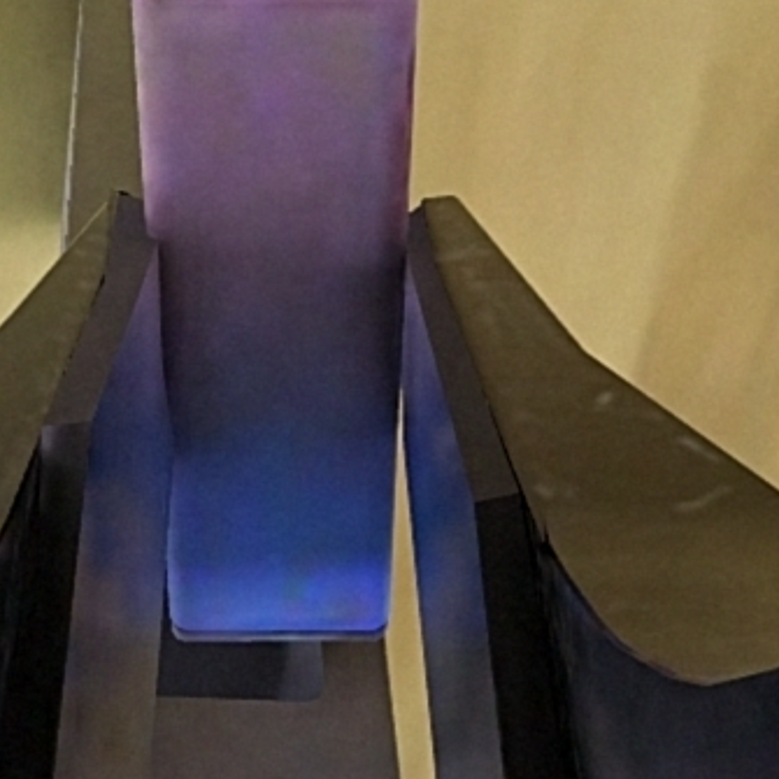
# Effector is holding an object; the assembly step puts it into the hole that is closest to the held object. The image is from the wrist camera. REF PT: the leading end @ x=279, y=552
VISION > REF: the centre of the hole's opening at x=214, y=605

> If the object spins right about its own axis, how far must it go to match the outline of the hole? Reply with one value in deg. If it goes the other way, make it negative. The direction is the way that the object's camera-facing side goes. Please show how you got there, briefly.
Across its leading end, its midline runs from x=176, y=552 to x=383, y=552
Matched to the hole, that would run from x=176, y=556 to x=382, y=548
So it's rolled about 2° left
Final answer: +2
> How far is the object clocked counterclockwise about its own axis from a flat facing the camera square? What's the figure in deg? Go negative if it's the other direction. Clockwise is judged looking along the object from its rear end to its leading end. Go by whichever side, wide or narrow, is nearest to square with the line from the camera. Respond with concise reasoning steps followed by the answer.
Across its leading end, its midline runs from x=176, y=552 to x=383, y=552
Square to the camera, that would run from x=176, y=552 to x=383, y=552
So it's rolled about 0°
Final answer: 0
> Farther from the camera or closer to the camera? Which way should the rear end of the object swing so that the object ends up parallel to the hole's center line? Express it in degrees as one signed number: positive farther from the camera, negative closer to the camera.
+2
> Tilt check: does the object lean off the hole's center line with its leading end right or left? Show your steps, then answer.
Leading end at x=279, y=552
50 mm back along its center line: x=276, y=121
If it were straight, that would be at x=365, y=120
The difference has a component of 87.9 px left
At about 13.49 px/mm, that's 87.9 / 13.49 = 6.5 mm
Its rear end leans asin(6.5 / 50) = 7° that way, so its leading end points right
Final answer: Right
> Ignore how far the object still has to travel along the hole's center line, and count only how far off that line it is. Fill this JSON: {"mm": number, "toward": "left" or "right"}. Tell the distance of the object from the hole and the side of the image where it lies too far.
{"mm": 5.0, "toward": "right"}
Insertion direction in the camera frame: [-0.12, 0.82, 0.56]
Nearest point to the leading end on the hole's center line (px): x=225, y=539
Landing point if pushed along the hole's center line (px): x=266, y=618
